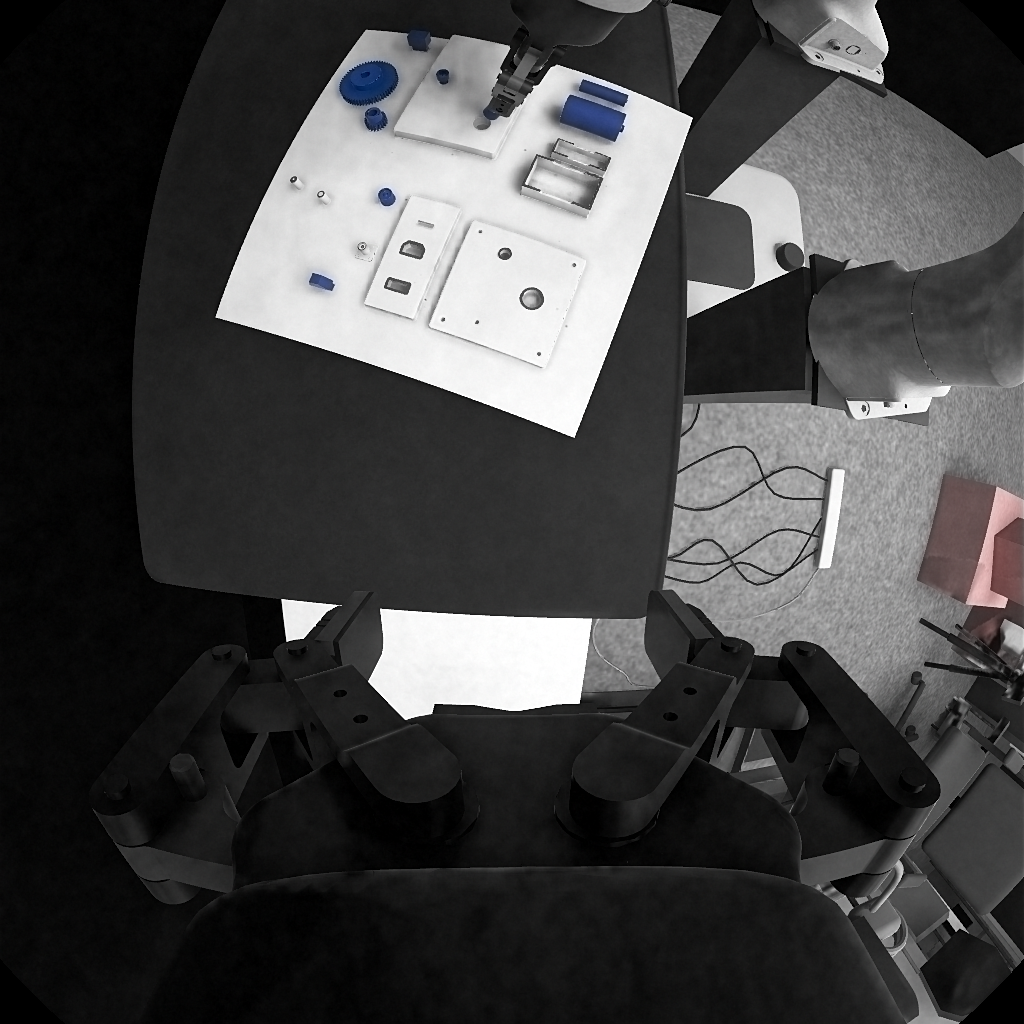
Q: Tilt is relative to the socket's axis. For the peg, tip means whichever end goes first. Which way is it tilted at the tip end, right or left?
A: left
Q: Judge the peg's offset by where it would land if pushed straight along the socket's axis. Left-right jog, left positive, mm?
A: 9 mm
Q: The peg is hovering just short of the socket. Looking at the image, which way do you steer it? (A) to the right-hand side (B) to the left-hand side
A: B
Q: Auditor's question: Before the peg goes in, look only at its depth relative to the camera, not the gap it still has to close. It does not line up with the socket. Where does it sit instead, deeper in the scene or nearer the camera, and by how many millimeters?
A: Deeper in the scene, 6 mm
